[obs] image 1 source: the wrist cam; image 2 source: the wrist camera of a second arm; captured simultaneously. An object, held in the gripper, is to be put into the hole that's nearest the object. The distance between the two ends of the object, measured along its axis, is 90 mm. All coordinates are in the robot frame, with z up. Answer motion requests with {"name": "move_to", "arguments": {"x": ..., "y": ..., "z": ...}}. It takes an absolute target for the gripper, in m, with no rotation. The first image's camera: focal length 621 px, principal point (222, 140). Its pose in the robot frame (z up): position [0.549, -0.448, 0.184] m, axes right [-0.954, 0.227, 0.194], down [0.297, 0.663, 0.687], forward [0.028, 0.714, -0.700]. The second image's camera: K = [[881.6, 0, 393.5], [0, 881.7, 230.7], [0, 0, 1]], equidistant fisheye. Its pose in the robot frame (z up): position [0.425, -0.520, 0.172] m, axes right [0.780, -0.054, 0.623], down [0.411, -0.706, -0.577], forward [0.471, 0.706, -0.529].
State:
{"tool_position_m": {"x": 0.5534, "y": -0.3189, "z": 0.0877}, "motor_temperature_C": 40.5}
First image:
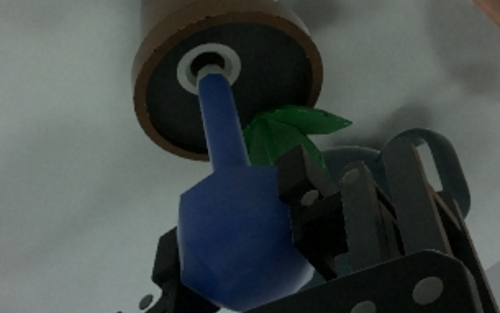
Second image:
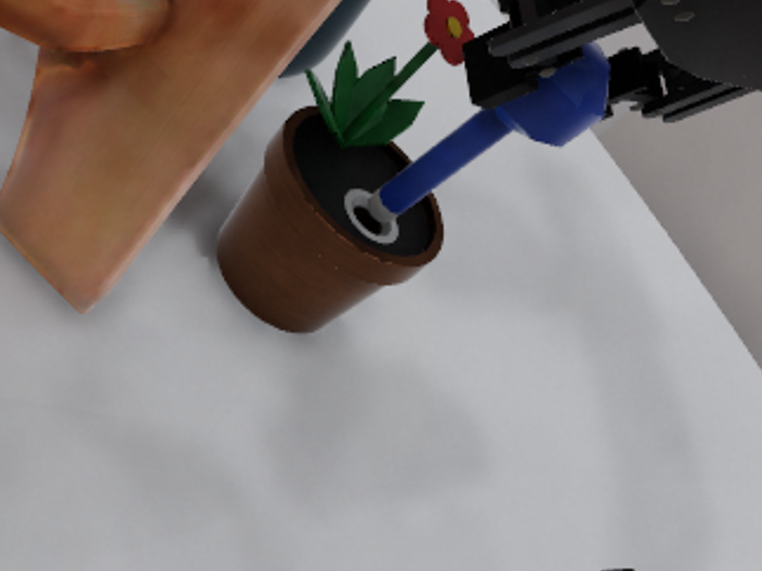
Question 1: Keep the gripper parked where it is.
{"name": "move_to", "arguments": {"x": 0.5534, "y": -0.3189, "z": 0.0877}}
